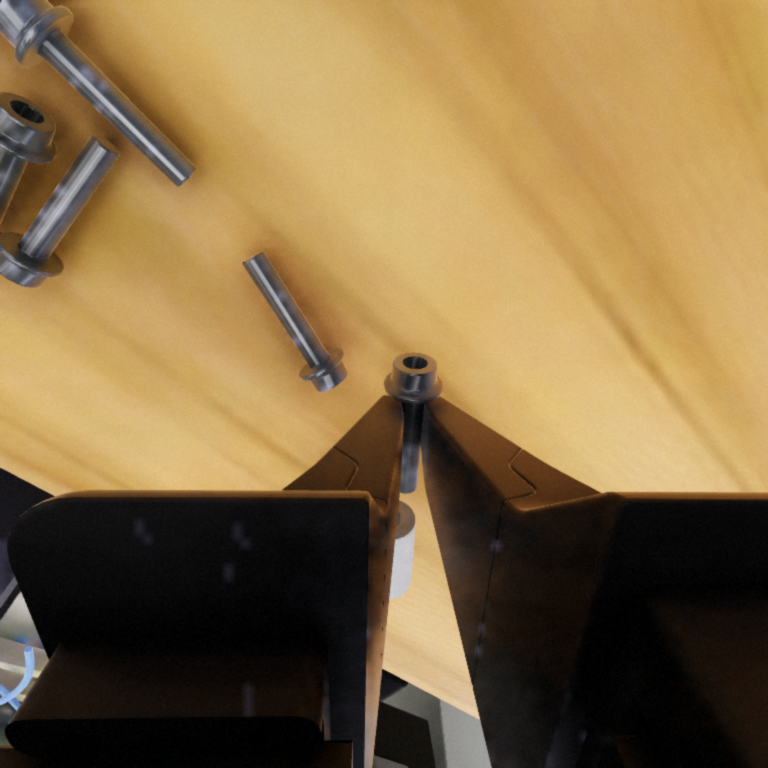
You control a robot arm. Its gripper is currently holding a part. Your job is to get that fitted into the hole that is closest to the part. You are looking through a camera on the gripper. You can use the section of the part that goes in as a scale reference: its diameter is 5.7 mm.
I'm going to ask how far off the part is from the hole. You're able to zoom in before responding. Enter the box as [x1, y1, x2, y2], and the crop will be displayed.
[320, 380, 510, 570]
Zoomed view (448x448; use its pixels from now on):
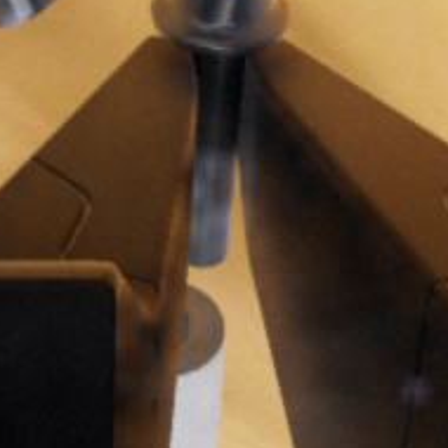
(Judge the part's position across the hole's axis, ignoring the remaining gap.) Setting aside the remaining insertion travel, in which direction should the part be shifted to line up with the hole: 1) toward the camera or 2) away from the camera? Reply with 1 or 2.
1
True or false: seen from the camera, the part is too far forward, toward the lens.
False
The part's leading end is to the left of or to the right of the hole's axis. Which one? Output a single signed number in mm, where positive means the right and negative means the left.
+4.0
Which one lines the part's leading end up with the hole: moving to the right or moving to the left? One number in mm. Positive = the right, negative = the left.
-4.0
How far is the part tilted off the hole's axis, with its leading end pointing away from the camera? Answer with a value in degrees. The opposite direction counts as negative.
0
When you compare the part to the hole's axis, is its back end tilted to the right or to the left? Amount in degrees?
Right, 1 deg
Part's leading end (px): [201, 250]
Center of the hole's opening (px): [161, 325]
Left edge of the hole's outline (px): [130, 324]
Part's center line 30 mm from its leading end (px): [219, 18]
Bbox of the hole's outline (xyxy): [130, 302, 192, 350]
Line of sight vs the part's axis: 45 deg
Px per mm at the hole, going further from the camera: 7.0
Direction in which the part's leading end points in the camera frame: [-0.03, 0.84, 0.54]
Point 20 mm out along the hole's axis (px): [166, 190]
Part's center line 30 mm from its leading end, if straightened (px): [215, 17]
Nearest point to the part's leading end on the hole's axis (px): [163, 260]
